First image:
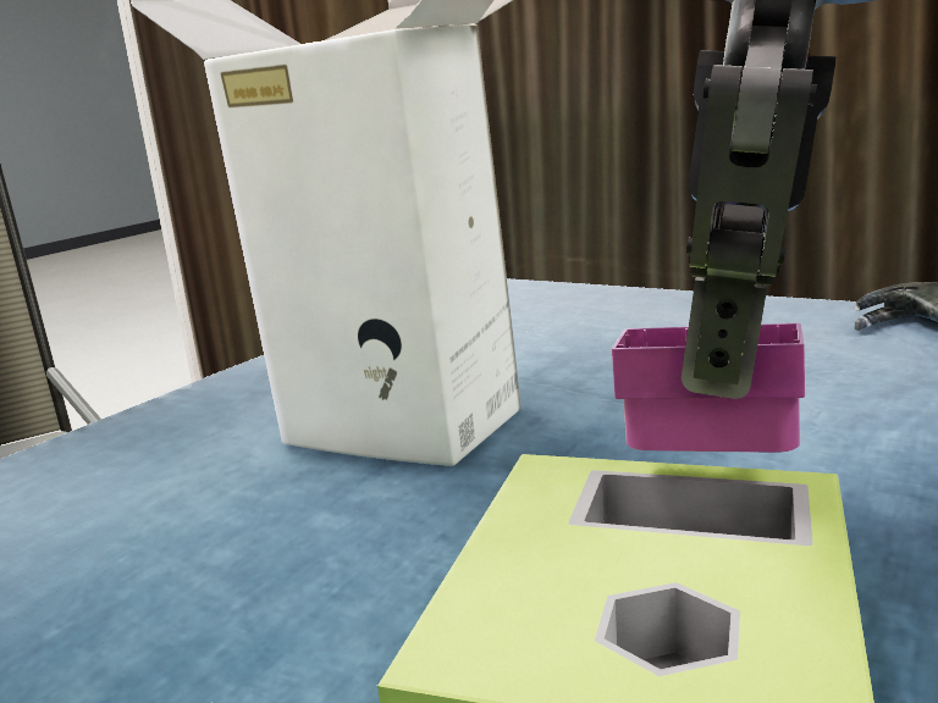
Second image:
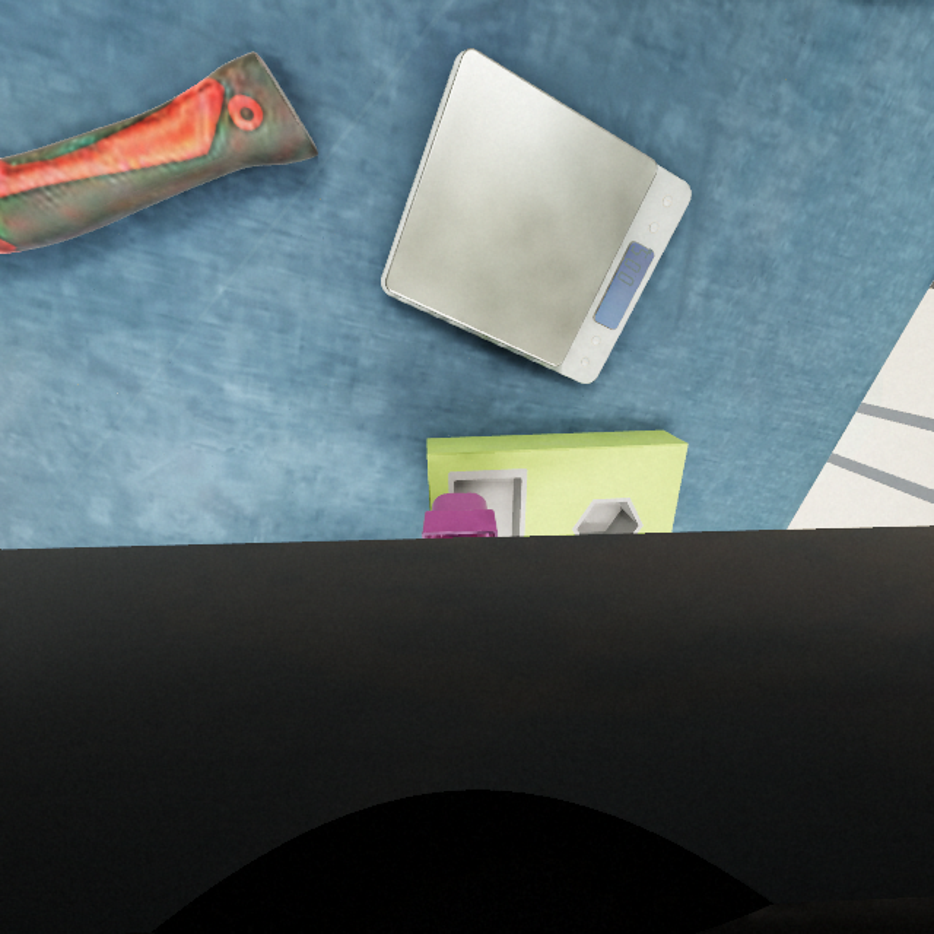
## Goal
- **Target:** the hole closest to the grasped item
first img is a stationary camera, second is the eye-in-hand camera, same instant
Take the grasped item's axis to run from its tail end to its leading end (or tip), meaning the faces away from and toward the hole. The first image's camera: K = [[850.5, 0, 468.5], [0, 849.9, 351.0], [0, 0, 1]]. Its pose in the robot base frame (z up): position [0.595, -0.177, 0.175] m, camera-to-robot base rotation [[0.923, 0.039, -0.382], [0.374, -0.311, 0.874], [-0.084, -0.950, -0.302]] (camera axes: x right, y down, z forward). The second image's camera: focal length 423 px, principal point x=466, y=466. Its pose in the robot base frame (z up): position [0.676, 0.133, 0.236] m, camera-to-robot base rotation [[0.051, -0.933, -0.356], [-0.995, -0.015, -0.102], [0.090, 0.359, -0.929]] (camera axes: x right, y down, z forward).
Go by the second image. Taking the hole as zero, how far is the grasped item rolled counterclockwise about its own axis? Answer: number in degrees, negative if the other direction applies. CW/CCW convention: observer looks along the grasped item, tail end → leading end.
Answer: 0
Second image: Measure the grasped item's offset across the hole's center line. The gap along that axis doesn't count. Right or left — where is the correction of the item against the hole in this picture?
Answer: Right
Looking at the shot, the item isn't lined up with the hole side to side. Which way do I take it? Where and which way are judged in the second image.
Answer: Right
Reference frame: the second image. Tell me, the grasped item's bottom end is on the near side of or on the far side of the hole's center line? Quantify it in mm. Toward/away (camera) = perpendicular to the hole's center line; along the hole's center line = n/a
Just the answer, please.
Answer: near side, 9.0 mm
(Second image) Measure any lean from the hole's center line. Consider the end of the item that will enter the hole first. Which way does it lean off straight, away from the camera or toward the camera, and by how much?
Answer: Toward the camera, 2°
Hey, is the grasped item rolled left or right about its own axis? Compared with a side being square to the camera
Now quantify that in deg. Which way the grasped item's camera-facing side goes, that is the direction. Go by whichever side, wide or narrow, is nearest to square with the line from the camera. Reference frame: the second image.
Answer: 0°
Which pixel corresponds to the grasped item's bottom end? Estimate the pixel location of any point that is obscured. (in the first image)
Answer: x=711, y=438
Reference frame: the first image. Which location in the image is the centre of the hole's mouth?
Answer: x=690, y=504
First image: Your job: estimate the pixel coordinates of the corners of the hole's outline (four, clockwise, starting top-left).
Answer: x=602, y=473, x=792, y=486, x=795, y=540, x=583, y=521
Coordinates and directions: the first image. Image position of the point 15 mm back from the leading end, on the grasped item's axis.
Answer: x=709, y=398
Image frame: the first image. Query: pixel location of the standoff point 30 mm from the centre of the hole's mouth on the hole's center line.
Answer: x=689, y=425
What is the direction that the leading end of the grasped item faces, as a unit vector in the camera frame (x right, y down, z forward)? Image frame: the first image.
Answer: [0.11, 0.97, 0.23]
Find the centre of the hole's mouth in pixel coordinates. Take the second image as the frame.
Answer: x=487, y=533
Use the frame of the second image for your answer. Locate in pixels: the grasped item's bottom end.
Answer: x=460, y=543
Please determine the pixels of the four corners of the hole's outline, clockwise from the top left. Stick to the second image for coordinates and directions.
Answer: x=453, y=480, x=522, y=477, x=517, y=581, x=456, y=585
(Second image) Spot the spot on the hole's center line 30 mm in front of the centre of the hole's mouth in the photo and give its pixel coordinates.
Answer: x=495, y=564
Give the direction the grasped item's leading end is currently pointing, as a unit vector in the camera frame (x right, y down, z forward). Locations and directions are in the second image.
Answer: [-0.03, -0.40, 0.91]
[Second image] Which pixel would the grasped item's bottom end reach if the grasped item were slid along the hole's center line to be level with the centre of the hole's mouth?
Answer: x=458, y=526
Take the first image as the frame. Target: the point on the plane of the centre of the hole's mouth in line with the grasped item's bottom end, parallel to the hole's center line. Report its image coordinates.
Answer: x=711, y=483
